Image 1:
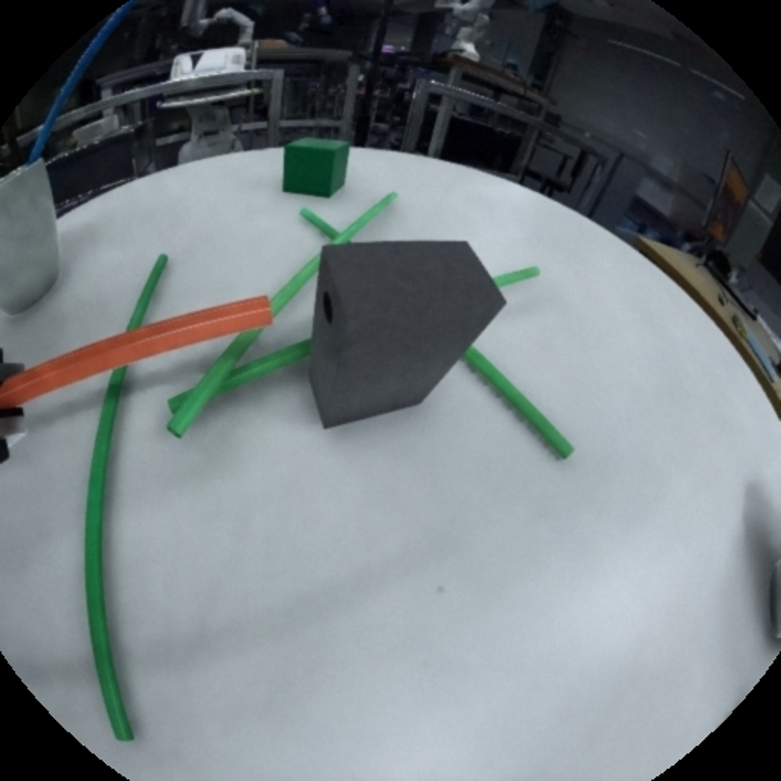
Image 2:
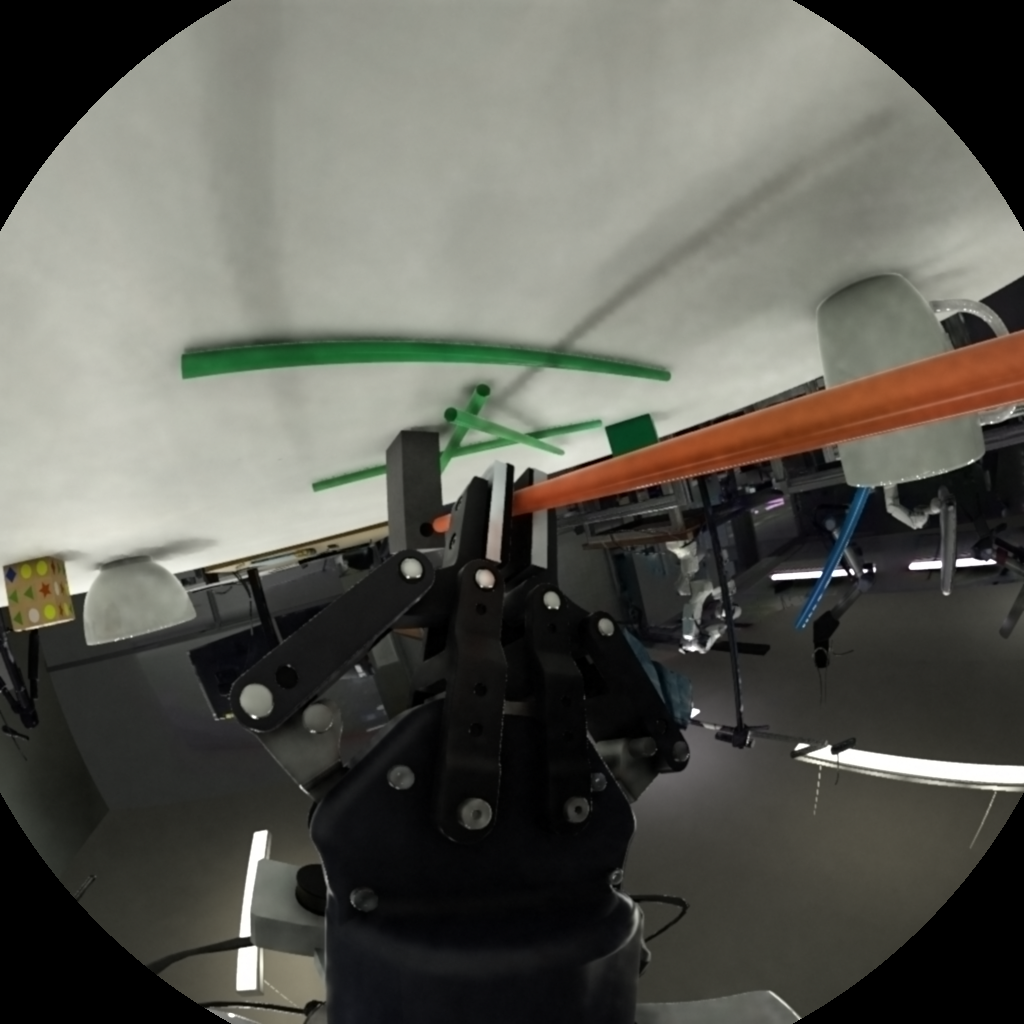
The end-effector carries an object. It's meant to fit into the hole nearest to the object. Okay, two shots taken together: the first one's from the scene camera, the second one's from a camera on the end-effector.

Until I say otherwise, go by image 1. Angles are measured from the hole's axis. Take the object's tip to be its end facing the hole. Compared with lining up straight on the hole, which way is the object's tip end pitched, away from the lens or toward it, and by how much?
Away from the lens, 5°
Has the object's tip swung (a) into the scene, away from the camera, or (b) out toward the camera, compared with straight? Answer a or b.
a
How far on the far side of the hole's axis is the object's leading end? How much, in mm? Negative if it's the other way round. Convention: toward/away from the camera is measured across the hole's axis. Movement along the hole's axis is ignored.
3
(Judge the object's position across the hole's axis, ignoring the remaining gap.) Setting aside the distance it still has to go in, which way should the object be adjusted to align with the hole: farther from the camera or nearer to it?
Nearer
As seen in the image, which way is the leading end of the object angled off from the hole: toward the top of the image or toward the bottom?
top
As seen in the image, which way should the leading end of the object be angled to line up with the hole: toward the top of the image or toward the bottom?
bottom
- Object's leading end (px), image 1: [268, 309]
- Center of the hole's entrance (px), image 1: [327, 307]
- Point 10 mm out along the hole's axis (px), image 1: [287, 314]
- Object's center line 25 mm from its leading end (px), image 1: [170, 335]
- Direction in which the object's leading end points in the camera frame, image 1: [0.86, -0.27, 0.43]
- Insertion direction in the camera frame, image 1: [0.90, -0.22, 0.37]
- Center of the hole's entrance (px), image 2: [426, 529]
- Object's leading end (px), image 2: [439, 525]
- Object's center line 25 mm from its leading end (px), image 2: [453, 521]
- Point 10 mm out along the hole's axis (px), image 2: [432, 527]
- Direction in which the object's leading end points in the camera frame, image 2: [-0.43, 0.10, 0.90]
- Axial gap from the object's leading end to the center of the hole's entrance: 14 mm
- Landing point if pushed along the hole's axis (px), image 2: [431, 528]
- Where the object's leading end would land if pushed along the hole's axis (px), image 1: [324, 300]
